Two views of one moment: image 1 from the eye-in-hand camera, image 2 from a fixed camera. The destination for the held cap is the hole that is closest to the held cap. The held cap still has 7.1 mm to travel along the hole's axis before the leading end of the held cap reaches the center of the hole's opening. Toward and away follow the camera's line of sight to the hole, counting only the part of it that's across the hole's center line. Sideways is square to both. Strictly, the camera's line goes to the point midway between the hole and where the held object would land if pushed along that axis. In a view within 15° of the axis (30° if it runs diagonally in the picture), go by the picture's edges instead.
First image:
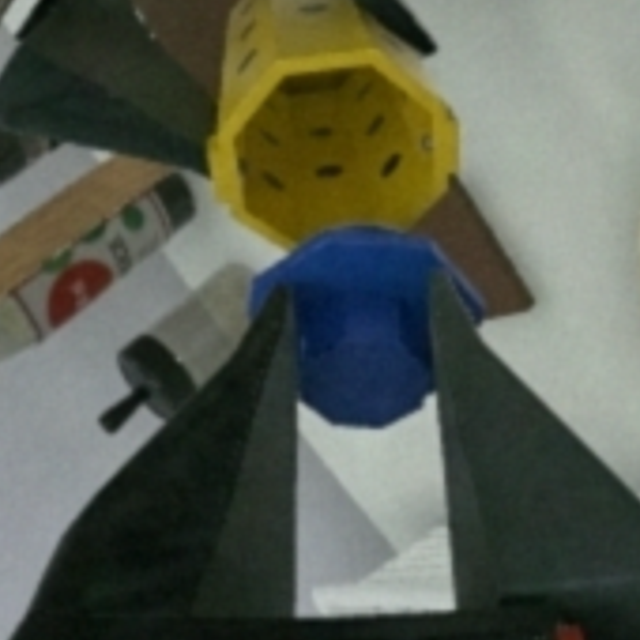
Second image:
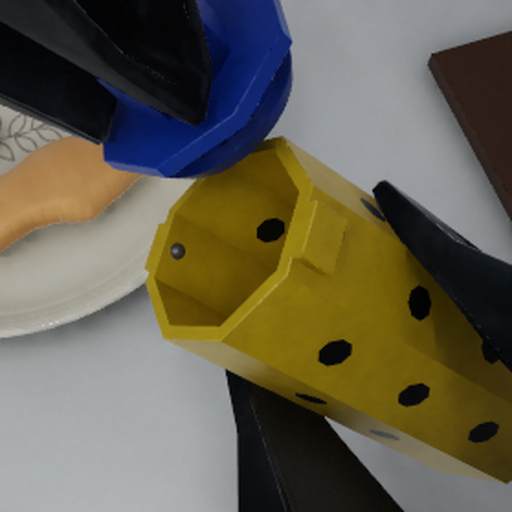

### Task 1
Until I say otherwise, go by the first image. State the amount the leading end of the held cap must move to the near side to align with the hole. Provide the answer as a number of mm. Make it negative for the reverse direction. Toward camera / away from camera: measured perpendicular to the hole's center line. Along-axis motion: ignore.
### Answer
27.4
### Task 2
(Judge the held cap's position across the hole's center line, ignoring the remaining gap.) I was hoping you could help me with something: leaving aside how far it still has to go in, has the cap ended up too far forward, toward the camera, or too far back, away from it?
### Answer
back
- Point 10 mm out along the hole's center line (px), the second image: (185, 218)
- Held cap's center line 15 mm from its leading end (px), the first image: (363, 336)
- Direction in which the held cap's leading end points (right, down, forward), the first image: [-0.08, -0.71, 0.70]
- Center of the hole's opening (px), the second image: (220, 238)
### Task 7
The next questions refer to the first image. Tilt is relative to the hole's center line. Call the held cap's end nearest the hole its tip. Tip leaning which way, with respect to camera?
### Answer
Toward the camera.
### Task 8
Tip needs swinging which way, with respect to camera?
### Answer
Away from the camera.
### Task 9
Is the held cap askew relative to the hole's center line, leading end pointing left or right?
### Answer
Right
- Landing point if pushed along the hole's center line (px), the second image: (248, 127)
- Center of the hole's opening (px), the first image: (336, 161)
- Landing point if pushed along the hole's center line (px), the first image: (358, 270)
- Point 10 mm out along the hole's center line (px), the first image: (341, 182)
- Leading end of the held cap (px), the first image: (362, 288)
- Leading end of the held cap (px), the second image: (225, 112)
